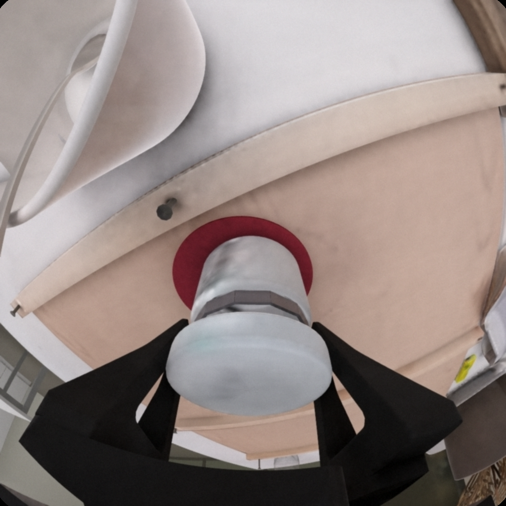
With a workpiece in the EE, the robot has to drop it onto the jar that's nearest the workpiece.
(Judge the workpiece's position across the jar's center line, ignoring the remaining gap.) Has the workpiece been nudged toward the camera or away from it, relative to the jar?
Toward it
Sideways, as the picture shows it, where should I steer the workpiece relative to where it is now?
Further right
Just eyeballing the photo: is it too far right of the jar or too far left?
It's too far left.
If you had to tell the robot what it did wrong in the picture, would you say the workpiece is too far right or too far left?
I'd say it's too far left.
